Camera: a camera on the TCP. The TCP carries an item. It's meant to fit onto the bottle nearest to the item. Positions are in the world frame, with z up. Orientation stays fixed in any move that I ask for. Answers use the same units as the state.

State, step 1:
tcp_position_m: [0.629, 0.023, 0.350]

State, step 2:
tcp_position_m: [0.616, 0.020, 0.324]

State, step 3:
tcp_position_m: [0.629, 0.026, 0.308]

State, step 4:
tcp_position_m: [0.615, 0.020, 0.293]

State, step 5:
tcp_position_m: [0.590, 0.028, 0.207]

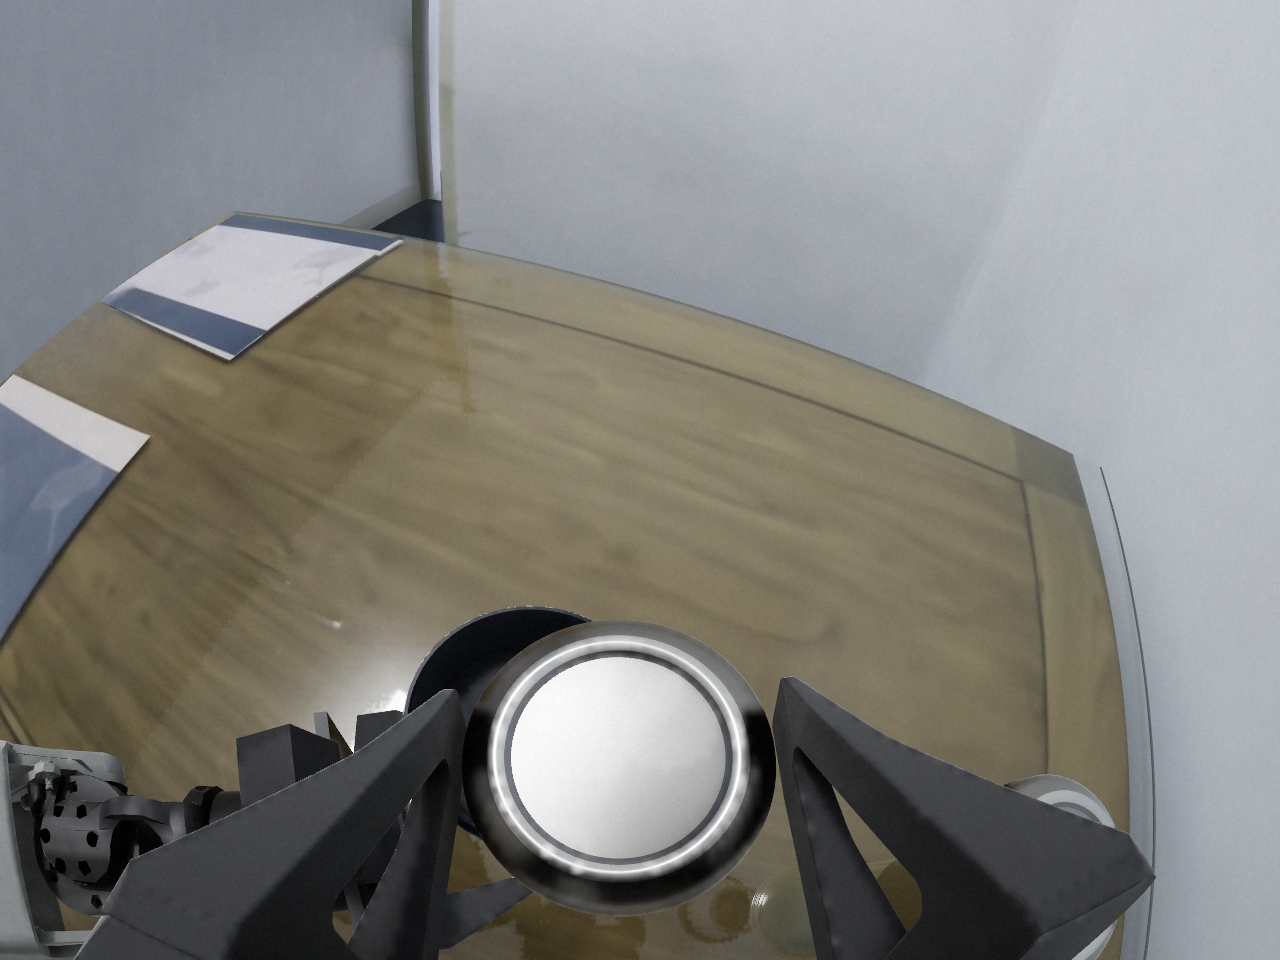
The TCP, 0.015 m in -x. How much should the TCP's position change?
[-0.015, 0.000, 0.000]
